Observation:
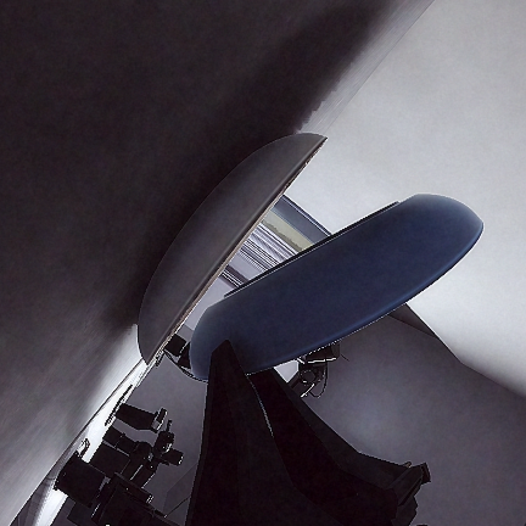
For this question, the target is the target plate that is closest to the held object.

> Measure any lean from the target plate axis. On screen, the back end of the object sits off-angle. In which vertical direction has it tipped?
Down

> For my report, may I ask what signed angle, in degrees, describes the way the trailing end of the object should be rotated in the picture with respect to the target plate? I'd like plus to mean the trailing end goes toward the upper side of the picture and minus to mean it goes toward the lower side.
+23°

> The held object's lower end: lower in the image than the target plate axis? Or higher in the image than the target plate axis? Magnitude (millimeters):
32.1 mm higher

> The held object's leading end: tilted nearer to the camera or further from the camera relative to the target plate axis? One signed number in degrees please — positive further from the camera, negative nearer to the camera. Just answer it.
9

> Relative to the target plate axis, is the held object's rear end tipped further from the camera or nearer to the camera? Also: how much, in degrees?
9 degrees nearer

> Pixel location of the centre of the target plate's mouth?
(235, 249)

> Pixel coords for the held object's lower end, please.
(310, 247)

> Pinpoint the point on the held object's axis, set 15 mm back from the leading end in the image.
(321, 268)

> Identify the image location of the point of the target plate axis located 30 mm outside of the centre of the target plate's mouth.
(268, 275)

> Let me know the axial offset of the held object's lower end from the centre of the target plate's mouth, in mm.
36.1

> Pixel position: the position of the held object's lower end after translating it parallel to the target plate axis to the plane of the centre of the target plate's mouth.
(264, 211)

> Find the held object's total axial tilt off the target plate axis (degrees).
24
